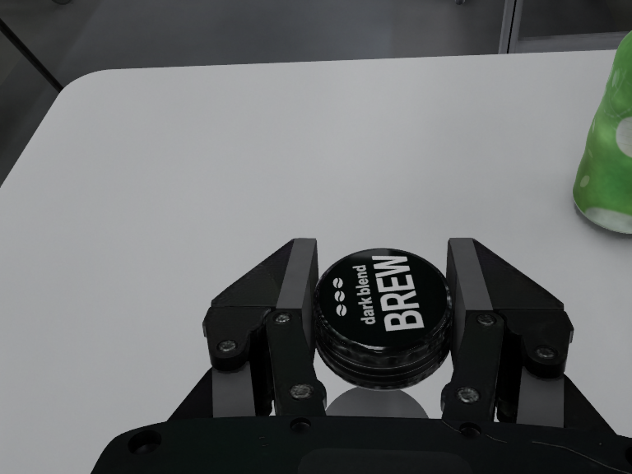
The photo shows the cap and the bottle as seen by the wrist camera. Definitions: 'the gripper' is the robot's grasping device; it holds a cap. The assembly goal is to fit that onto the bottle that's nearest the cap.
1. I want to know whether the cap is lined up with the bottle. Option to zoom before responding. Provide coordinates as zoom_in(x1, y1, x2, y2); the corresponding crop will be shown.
zoom_in(250, 184, 540, 474)
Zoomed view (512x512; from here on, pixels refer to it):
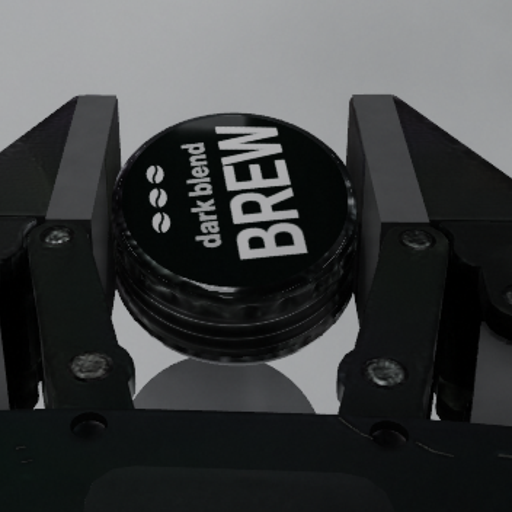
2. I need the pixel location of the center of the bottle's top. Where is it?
[220, 445]
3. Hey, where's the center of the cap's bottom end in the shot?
[233, 267]
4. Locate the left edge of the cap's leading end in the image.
[115, 270]
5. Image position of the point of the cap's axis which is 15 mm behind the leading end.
[233, 206]
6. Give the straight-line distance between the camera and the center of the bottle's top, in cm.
18.9 cm
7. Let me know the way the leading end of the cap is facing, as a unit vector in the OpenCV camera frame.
[0.08, 0.72, 0.69]
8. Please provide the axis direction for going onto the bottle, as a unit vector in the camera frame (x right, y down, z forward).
[0.10, 0.67, 0.73]
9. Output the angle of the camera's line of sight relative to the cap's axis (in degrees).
37 degrees
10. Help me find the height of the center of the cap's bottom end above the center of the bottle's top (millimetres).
22.7 mm
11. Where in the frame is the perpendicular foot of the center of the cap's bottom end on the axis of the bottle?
[216, 378]
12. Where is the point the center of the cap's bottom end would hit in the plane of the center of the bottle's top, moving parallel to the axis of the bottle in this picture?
[236, 338]
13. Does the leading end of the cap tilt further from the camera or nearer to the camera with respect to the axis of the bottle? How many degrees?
Nearer, 4 degrees
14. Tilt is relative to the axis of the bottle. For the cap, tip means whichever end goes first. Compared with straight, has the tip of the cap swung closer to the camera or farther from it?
closer
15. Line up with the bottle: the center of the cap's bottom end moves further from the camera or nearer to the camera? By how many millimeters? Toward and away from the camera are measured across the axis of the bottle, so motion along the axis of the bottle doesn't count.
Nearer, 19.5 mm
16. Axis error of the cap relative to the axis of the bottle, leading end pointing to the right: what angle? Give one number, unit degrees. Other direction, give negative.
-1
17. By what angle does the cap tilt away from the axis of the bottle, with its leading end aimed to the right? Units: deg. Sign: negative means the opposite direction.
-1
